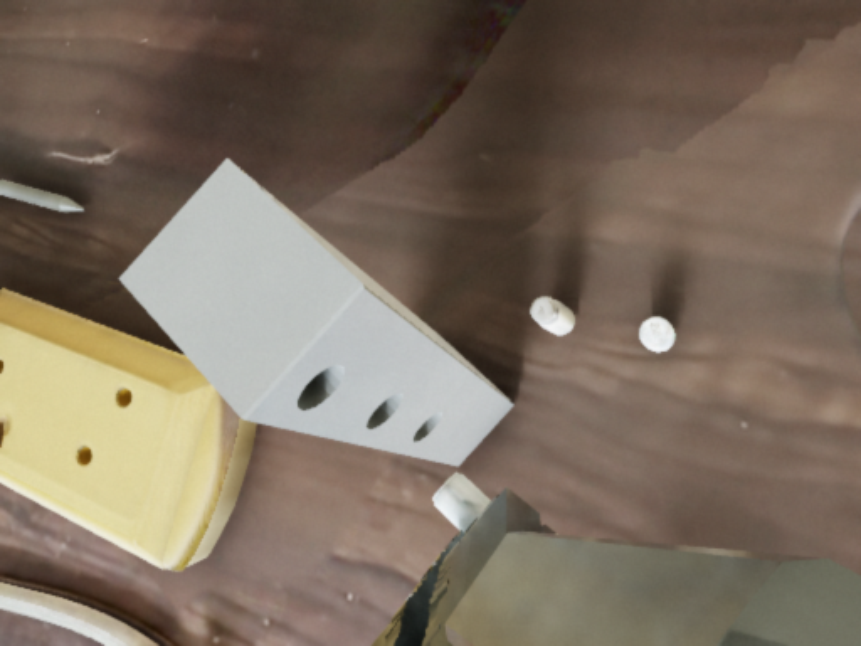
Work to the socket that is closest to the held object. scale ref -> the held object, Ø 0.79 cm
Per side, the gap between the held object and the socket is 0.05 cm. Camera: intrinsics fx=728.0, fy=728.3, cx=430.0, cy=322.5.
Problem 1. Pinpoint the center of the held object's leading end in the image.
(444, 485)
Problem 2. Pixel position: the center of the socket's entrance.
(385, 411)
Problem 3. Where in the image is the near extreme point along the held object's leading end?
(442, 484)
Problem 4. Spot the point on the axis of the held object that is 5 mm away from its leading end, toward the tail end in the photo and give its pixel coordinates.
(467, 507)
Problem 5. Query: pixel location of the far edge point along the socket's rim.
(390, 416)
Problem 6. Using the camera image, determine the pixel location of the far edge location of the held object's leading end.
(446, 487)
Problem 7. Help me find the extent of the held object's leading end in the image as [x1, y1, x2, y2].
[430, 470, 458, 501]
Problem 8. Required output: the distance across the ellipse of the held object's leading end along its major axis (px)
42 px
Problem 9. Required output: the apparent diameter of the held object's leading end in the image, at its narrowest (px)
5 px
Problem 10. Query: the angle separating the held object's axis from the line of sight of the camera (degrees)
84 degrees
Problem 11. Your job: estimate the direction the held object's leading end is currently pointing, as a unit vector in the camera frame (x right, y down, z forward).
[-0.72, -0.64, 0.27]
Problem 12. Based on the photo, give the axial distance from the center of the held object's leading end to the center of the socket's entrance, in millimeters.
19.7 mm
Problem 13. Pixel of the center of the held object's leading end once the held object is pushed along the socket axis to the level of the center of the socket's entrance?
(365, 405)
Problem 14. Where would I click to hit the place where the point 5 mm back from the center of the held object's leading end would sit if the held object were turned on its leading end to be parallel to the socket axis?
(466, 508)
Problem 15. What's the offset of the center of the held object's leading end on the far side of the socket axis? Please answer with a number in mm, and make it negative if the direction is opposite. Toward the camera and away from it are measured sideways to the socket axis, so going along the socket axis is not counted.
-9.7
